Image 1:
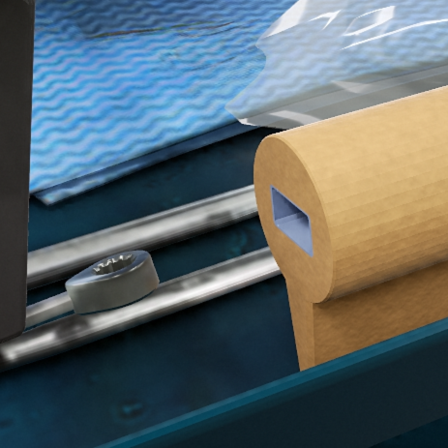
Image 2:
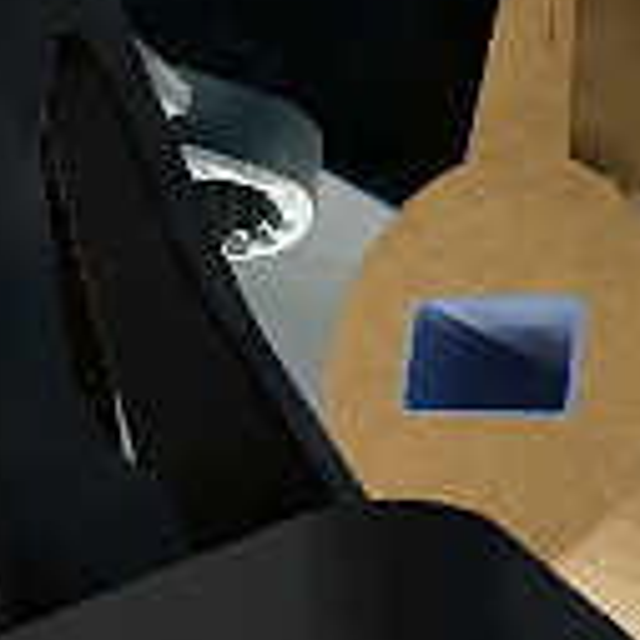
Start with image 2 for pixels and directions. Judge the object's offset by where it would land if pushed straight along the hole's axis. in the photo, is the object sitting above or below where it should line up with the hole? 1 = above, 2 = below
1
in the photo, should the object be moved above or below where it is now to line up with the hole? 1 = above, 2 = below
2
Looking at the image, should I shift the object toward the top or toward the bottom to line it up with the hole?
Shift it toward the bottom of the image.
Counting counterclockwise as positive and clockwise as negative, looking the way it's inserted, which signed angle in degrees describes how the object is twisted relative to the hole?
14°
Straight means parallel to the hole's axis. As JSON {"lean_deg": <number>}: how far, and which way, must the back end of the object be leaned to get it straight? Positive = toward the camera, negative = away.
{"lean_deg": -2}
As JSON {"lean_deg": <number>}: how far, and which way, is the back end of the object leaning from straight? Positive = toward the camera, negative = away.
{"lean_deg": 2}
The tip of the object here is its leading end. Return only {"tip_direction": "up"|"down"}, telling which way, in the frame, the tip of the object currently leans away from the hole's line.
{"tip_direction": "down"}
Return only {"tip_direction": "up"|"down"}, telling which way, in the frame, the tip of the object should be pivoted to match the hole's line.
{"tip_direction": "up"}
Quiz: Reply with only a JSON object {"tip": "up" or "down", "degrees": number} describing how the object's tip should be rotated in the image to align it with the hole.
{"tip": "up", "degrees": 9}
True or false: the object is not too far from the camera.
True
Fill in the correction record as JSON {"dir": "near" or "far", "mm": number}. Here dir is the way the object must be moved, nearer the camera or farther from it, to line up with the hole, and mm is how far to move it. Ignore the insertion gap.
{"dir": "far", "mm": 1}
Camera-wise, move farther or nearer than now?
Farther
